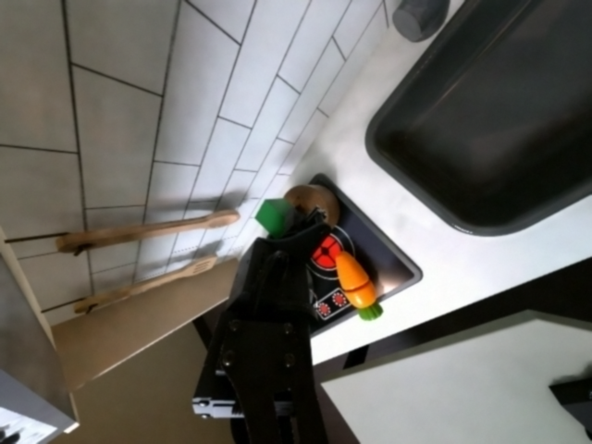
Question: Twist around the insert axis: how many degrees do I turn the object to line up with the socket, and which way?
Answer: 6°, clockwise

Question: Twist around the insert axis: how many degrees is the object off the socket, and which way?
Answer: 6°, counterclockwise

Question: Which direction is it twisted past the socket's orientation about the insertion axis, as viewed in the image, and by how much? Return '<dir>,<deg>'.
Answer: counterclockwise,6

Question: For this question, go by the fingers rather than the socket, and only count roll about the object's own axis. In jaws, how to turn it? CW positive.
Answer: +5°

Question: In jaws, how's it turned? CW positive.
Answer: -5°

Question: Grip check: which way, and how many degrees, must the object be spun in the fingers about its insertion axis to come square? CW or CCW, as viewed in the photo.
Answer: CW 5°

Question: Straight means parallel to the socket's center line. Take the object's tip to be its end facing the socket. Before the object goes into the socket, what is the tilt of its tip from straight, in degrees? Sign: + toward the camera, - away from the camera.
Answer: -6°

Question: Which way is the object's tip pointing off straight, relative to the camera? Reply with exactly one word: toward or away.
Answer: away
